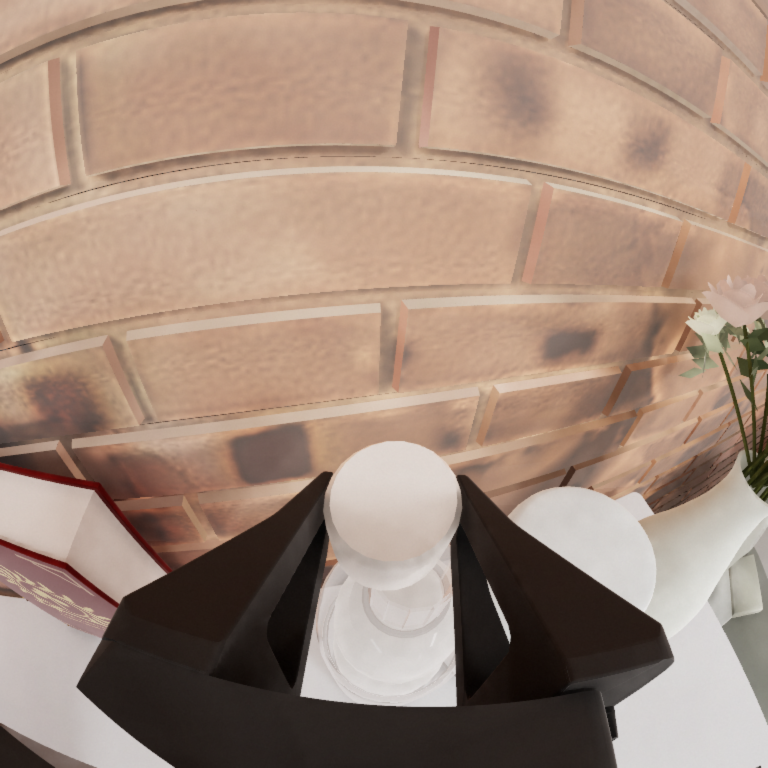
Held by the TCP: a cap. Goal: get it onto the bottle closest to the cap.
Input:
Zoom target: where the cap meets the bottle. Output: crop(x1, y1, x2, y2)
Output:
crop(250, 430, 500, 680)
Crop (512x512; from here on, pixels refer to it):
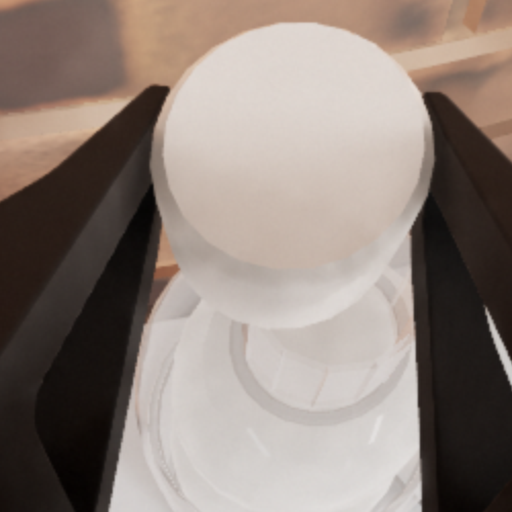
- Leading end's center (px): (285, 212)
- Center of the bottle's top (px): (338, 286)
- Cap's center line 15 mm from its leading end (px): (289, 179)
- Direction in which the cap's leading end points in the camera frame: [-0.03, 0.64, 0.77]
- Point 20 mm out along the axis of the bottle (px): (354, 238)
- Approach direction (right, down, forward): [-0.06, 0.76, 0.64]
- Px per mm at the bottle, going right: 5.8
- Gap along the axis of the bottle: 18 mm
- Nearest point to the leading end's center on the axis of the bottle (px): (353, 242)
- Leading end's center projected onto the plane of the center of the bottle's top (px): (277, 259)
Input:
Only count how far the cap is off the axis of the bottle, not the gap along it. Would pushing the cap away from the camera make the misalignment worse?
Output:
Yes
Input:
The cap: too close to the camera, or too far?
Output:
Too far
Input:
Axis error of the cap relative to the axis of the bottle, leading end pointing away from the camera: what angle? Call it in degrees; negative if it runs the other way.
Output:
10
